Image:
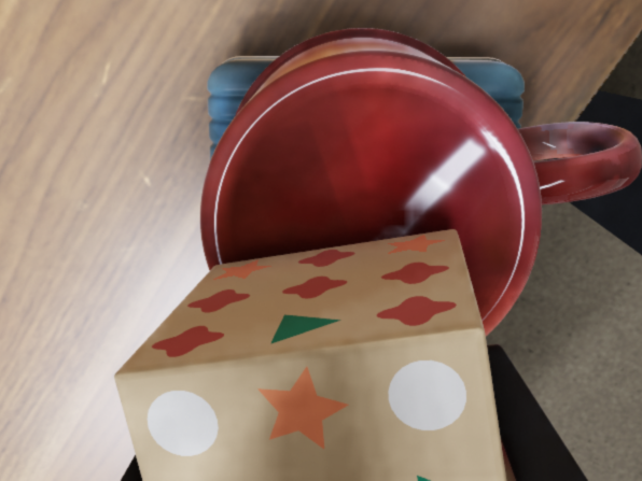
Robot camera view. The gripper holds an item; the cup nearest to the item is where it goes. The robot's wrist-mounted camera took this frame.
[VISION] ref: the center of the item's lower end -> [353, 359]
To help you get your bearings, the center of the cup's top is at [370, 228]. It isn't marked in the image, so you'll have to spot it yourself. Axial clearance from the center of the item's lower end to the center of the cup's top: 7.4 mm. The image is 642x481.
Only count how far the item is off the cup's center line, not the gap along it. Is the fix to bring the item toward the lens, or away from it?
Toward the lens, 29.6 mm.
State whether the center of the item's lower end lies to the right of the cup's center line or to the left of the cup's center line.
left
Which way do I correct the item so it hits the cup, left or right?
right
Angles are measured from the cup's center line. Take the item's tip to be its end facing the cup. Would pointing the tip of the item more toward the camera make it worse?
No
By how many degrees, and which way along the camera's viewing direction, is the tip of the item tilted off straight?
2° away from the camera
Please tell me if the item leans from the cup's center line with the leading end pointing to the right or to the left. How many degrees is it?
right, 6°
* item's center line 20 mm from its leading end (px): [346, 401]
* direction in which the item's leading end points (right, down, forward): [0.12, -0.24, 0.96]
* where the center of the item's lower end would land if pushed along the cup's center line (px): [353, 345]
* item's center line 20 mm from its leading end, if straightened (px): [355, 404]
